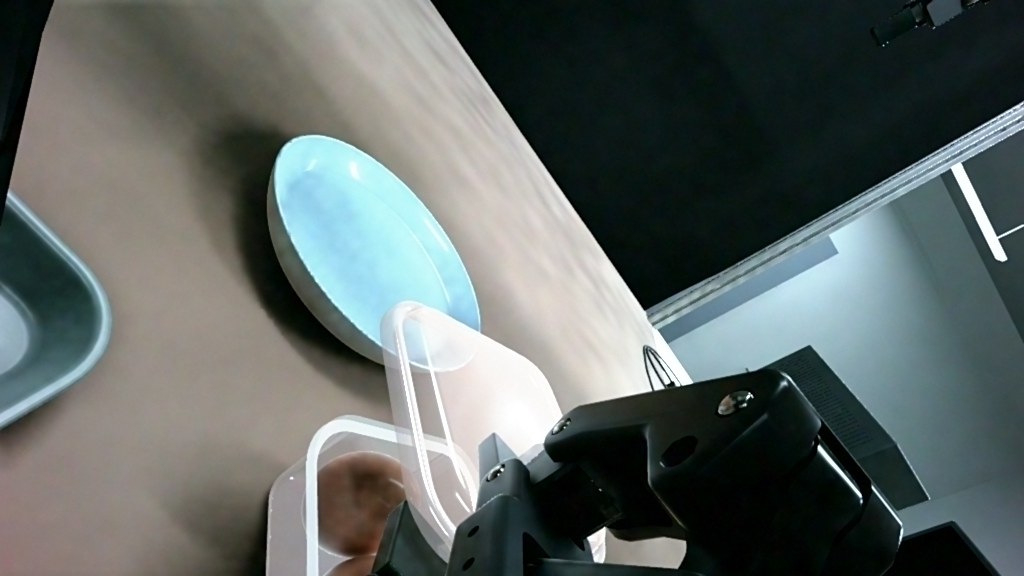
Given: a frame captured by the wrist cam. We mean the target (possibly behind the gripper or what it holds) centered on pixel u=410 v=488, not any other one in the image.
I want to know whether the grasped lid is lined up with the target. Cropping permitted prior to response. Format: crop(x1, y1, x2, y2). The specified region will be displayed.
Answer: crop(230, 86, 720, 576)
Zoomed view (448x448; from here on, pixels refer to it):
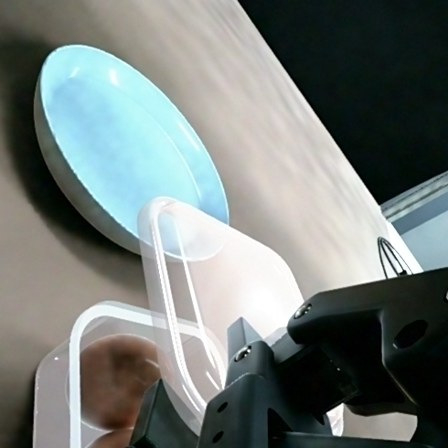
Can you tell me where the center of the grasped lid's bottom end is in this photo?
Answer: [240, 320]
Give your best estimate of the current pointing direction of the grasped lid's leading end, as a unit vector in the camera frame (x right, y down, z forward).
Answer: [-0.75, 0.59, 0.29]
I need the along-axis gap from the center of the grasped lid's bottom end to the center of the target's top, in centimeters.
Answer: 3.98 cm
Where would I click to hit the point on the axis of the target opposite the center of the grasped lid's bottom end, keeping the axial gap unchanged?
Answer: [236, 330]
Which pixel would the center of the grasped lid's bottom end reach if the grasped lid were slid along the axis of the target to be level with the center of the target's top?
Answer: [170, 357]
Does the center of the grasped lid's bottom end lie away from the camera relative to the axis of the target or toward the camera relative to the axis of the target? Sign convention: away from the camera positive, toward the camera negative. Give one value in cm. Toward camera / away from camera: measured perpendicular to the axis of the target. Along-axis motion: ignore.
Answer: 0.66
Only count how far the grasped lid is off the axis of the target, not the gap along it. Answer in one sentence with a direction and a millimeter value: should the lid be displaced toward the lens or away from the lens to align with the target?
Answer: It should be displaced 6.6 mm toward the lens.
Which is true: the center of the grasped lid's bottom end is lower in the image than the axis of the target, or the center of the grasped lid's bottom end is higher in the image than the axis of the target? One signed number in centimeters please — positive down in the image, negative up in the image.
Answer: -0.28
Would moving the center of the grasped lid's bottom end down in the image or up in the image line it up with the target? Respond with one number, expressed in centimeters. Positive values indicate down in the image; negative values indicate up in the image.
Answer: 0.28
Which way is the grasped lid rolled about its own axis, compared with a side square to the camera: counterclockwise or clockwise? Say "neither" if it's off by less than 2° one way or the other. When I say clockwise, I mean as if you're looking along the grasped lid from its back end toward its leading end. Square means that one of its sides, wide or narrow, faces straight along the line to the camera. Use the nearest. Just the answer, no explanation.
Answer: Clockwise
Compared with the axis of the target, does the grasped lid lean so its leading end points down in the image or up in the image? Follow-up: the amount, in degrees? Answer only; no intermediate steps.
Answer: Down, 5.6°
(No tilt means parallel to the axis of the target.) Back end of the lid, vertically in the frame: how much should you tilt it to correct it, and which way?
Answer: 5.6°, down
